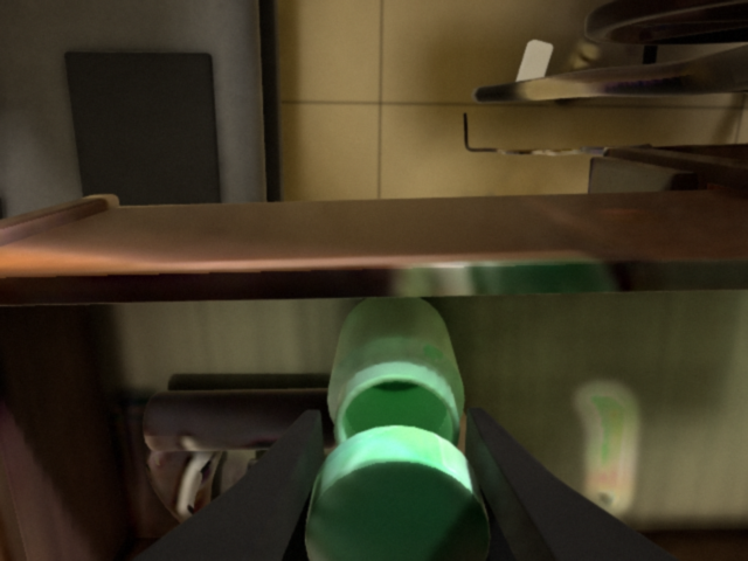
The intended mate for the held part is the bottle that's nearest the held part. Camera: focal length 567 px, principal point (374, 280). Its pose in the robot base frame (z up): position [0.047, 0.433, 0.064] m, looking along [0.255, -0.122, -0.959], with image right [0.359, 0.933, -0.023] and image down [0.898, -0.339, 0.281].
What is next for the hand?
Shift the held part 5.1 mm closer to the camera. Then slide it straight on.
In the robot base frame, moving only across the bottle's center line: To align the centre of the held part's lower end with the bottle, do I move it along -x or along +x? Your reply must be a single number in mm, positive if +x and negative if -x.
-4.7
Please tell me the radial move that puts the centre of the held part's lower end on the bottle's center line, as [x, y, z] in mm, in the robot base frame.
[-4.7, 2.1, 0.0]
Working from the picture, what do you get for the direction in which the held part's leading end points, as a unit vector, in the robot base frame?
[0.01, -0.01, -1.00]
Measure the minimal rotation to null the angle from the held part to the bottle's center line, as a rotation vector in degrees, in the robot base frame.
[1, 0, 0]
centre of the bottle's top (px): (396, 433)
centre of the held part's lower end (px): (395, 498)
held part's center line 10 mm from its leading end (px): (397, 538)
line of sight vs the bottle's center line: 31 deg
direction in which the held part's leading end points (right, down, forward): [0.01, -0.27, 0.96]
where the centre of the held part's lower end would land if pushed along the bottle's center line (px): (394, 456)
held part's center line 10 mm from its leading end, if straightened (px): (396, 538)
